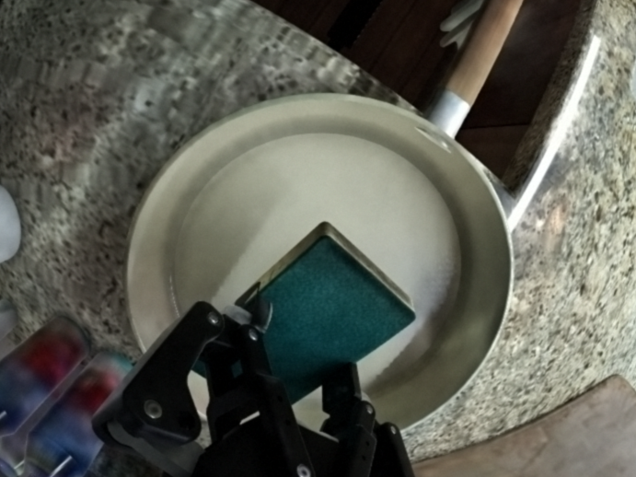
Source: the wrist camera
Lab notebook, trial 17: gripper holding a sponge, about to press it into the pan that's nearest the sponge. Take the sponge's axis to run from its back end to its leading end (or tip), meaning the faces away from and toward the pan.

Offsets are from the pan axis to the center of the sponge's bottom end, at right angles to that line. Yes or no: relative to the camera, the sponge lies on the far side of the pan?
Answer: No
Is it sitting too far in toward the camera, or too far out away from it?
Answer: Too far in toward the camera
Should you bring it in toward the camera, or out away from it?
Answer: Out away from it
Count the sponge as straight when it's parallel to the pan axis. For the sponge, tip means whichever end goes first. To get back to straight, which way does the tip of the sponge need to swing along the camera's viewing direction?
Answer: Away from the camera
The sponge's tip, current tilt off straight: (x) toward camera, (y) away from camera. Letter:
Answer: x
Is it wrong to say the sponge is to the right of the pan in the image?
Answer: Yes
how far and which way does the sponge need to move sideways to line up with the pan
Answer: 15 mm right
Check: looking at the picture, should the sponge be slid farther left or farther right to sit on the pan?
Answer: Farther right
